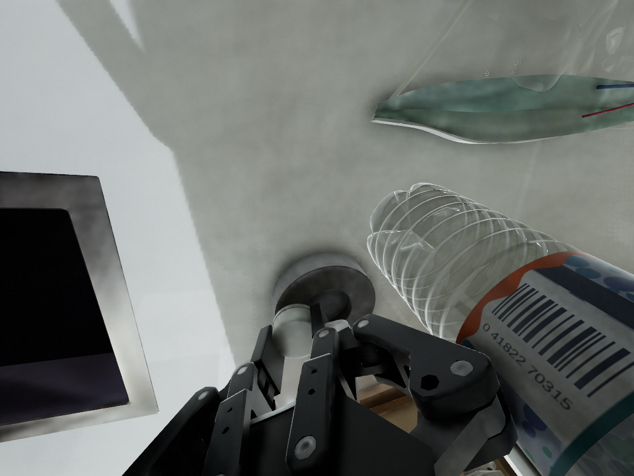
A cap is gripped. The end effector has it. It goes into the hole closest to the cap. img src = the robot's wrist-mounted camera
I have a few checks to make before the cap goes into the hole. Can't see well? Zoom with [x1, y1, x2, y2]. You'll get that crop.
[170, 200, 360, 390]
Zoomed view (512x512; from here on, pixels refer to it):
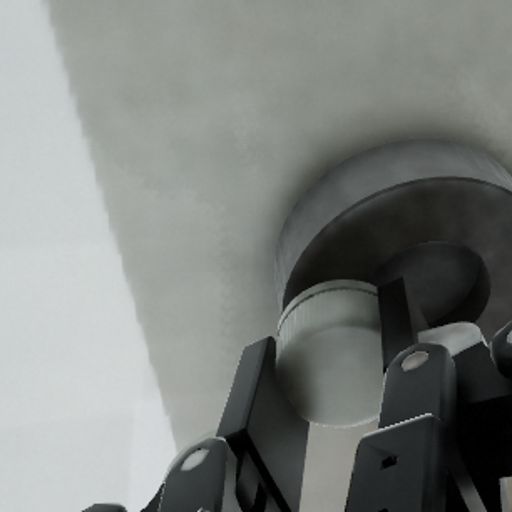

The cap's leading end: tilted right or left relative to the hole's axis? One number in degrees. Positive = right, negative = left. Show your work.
Leading end at (342, 334)
10 mm back along its center line: (343, 362)
If it were straight, that would be at (350, 365)
The difference has a component of 5.2 px left
At about 4.52 px/mm, that's 5.2 / 4.52 = 1.2 mm
Its tail end leans asin(1.2 / 10) = 7° that way, so its leading end points right
Answer: 7

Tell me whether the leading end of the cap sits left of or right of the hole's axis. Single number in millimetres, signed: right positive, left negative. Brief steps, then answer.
Leading end at (342, 334), hole at (424, 299)
Gap along the axis ≈ 5.6 mm
Pushed straight in, it lands at (337, 317)
Its miss has a component of 88.1 px left
Scale that way ≈ 4.09 px/mm
Offset = 88.1 / 4.09 = 21.5 mm
Answer: -21.5

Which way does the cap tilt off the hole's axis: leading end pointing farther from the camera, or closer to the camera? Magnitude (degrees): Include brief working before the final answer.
If it were straight, the cap would be seen about 45° from end-on
It's seen about 37° from end-on
Its tail end leans 45 - 37 = 8° closer to the camera, so its leading end points farther from the camera
Answer: Farther, 8°
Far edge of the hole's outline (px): (438, 347)
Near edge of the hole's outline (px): (409, 246)
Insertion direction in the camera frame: [-0.24, -0.44, 0.87]
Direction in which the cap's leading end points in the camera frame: [-0.10, -0.34, 0.94]
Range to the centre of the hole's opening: 19.2 cm
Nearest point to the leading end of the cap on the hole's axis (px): (430, 314)
